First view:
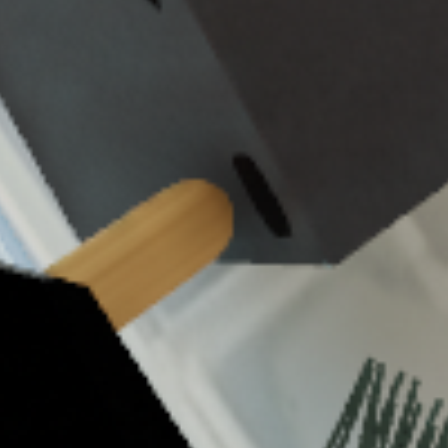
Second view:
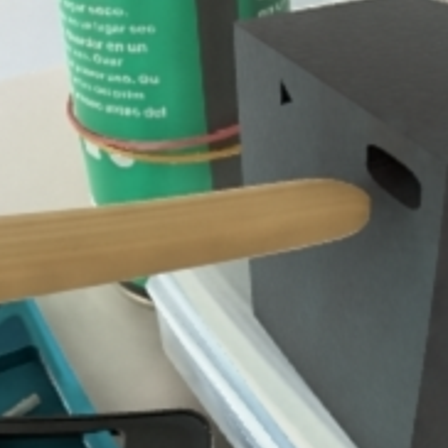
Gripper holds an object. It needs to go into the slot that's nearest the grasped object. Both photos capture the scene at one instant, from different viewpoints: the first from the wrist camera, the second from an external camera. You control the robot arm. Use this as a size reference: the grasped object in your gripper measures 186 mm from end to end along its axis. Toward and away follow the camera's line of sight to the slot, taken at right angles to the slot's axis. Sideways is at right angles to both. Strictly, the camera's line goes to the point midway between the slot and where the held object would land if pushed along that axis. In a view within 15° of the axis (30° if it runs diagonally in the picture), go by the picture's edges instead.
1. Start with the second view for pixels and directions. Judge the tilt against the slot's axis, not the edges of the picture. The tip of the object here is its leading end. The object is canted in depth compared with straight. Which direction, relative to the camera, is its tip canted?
Away from the camera

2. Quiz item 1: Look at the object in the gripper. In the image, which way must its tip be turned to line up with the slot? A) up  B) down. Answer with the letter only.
A

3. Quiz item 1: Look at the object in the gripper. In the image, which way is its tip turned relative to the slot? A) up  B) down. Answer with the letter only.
B

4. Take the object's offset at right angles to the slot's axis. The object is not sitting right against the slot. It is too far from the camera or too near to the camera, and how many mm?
Too far from the camera, by 3.0 mm.

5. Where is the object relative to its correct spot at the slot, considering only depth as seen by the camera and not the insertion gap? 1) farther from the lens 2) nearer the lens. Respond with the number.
1

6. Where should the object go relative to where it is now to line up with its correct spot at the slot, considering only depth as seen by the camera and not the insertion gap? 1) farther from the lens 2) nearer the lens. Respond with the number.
2

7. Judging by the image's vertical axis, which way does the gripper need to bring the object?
Up

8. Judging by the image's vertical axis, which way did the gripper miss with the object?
Down

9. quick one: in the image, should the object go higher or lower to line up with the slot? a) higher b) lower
a
